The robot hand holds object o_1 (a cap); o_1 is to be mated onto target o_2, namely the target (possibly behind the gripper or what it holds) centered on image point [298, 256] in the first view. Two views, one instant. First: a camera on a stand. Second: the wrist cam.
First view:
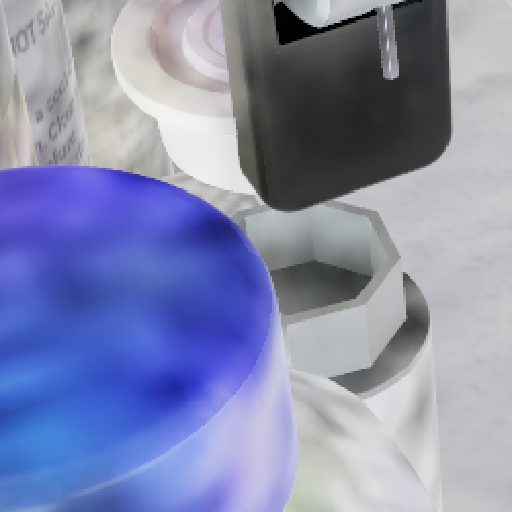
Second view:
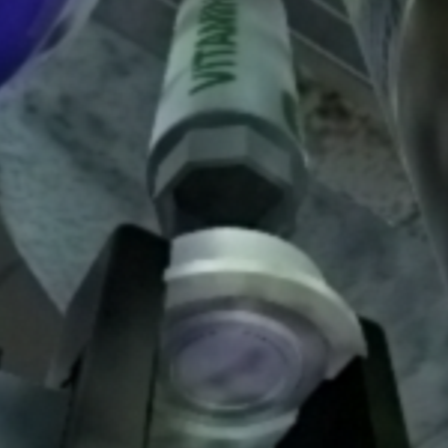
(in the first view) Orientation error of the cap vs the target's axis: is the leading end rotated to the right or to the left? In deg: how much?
4° right
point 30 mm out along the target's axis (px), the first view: (273, 40)
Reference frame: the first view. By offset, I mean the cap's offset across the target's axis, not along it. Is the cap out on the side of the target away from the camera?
Yes
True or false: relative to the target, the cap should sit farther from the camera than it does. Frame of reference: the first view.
False
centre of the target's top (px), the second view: (226, 216)
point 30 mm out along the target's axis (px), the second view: (223, 358)
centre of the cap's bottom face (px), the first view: (289, 113)
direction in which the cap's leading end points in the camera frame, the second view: [-0.09, -0.39, 0.91]
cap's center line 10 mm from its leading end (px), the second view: (228, 358)
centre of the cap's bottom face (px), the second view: (226, 308)
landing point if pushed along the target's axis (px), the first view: (304, 248)
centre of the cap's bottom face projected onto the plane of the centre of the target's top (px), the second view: (227, 223)
